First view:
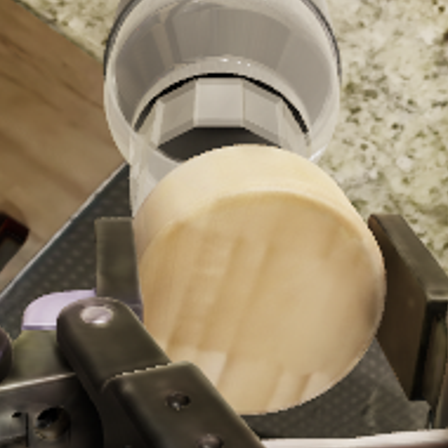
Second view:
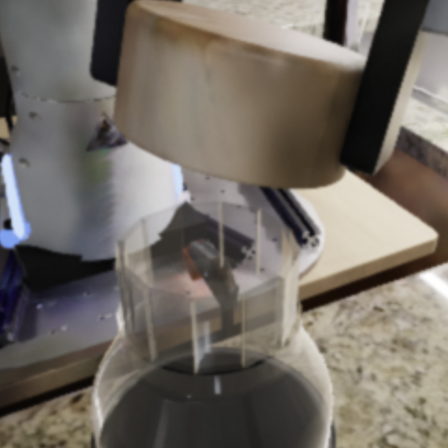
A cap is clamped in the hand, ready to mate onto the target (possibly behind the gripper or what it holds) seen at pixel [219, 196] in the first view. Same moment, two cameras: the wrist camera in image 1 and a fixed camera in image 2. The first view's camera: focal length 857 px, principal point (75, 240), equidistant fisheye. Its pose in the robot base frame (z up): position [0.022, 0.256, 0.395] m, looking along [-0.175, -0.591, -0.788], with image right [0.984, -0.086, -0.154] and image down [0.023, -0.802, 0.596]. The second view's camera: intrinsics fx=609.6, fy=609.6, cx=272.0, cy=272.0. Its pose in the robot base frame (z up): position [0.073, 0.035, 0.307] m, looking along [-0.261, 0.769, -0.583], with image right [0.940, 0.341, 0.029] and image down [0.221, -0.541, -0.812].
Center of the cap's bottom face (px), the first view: (242, 256)
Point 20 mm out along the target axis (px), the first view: (217, 248)
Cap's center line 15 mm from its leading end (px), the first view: (254, 289)
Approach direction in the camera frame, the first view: [0.15, -0.60, 0.79]
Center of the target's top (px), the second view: (208, 245)
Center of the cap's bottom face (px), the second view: (231, 143)
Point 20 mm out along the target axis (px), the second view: (205, 168)
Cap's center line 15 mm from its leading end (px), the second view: (247, 72)
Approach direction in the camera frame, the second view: [-0.03, 0.81, 0.58]
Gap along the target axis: 26 mm
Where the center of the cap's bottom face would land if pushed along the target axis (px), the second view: (232, 245)
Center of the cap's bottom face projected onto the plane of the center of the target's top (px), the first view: (242, 189)
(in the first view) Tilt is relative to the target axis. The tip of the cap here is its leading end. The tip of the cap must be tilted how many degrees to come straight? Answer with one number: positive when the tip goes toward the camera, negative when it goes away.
+12°
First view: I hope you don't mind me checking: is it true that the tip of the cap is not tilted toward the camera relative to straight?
Yes
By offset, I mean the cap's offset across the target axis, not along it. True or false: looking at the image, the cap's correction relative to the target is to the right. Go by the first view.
False
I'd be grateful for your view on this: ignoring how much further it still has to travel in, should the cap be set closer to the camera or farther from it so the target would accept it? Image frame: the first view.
farther
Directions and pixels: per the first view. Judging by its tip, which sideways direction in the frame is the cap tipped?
Left
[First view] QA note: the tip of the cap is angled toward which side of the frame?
Left
